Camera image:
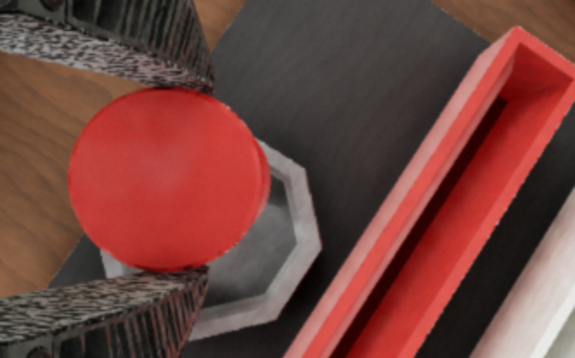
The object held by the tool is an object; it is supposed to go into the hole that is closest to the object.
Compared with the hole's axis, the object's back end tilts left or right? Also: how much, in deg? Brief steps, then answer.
Leading end at (205, 179)
30 mm back along its center line: (170, 179)
If it were straight, that would be at (187, 179)
The difference has a component of 17.7 px left
At about 4.87 px/mm, that's 17.7 / 4.87 = 3.6 mm
Its back end leans asin(3.6 / 30) = 7° that way, so its leading end points right
Answer: left, 7°

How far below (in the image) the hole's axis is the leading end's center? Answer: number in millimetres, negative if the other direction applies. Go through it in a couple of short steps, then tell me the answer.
Leading end at (205, 179), hole at (210, 230)
Gap along the axis ≈ 10.9 mm
Pushed straight in, it lands at (210, 180)
Its miss has a component of 50.6 px toward the top of the picture
Scale that way ≈ 3.8 px/mm
Offset = 50.6 / 3.8 = 13.3 mm
Answer: -13.3

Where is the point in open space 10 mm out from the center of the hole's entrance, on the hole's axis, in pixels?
(205, 232)

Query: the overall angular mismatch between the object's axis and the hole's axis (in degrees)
7°
